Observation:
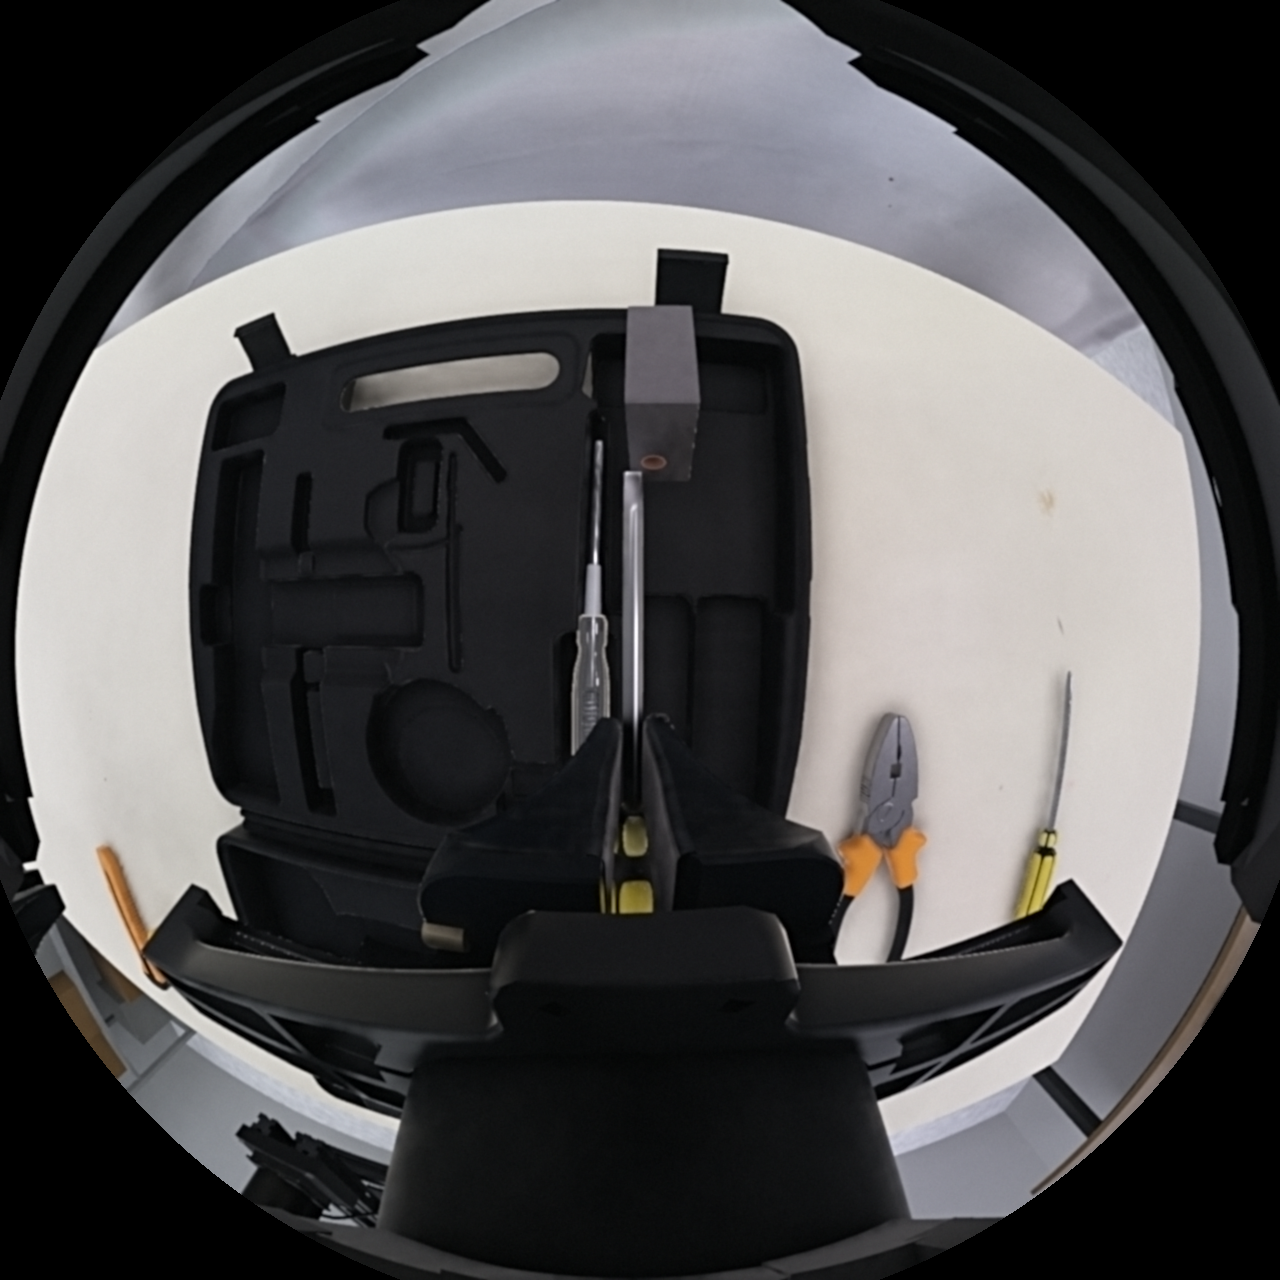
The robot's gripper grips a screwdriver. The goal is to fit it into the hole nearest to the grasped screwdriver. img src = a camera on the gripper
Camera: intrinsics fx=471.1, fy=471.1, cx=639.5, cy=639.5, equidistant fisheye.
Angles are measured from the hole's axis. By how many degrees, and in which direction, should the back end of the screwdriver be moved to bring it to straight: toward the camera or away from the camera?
10°, toward the camera
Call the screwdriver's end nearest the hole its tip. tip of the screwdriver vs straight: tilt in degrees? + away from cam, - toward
-10°
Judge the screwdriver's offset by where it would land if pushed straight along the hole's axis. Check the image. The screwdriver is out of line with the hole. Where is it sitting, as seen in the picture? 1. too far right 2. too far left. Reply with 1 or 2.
2
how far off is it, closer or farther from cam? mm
farther, 5 mm
